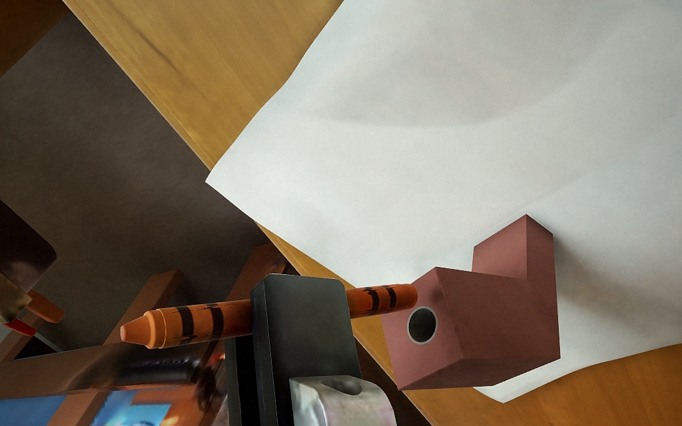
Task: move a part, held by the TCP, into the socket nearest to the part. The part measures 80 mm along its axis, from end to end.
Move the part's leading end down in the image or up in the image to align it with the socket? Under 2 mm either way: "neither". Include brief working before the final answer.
Leading end at (407, 296), socket at (421, 325)
Gap along the axis ≈ 10.8 mm
Pushed straight in, it lands at (433, 298)
Its miss has a component of 27.3 px up in the image
Scale that way ≈ 3.24 px/mm
Offset = 27.3 / 3.24 = 8.4 mm
Final answer: down
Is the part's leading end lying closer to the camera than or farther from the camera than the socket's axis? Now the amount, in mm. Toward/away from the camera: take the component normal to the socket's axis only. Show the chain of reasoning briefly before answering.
Leading end at (407, 296), socket at (421, 325)
Gap along the axis ≈ 10.8 mm
Pushed straight in, it lands at (433, 298)
Its miss has a component of 10.9 px closer to the camera
Scale that way ≈ 2.28 px/mm
Offset = 10.9 / 2.28 = 4.8 mm
Final answer: closer, 4.8 mm
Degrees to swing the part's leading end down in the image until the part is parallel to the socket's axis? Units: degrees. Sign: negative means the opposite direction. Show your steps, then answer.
Leading end at (407, 296)
50 mm back along its center line: (259, 316)
If it were straight, that would be at (254, 281)
The difference has a component of 34.0 px down in the image
At about 4.26 px/mm, that's 34.0 / 4.26 = 8.0 mm
Its back end leans asin(8.0 / 50) = 9° that way, so its leading end points up in the image
Final answer: 9
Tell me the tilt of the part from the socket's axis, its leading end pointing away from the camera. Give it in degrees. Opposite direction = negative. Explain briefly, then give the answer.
If it were straight, the part would be seen about 48° from end-on
It's seen about 45° from end-on
Its back end leans 48 - 45 = 3° closer to the camera, so its leading end points farther from the camera
Final answer: 3
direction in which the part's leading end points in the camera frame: [0.78, 0.01, 0.62]
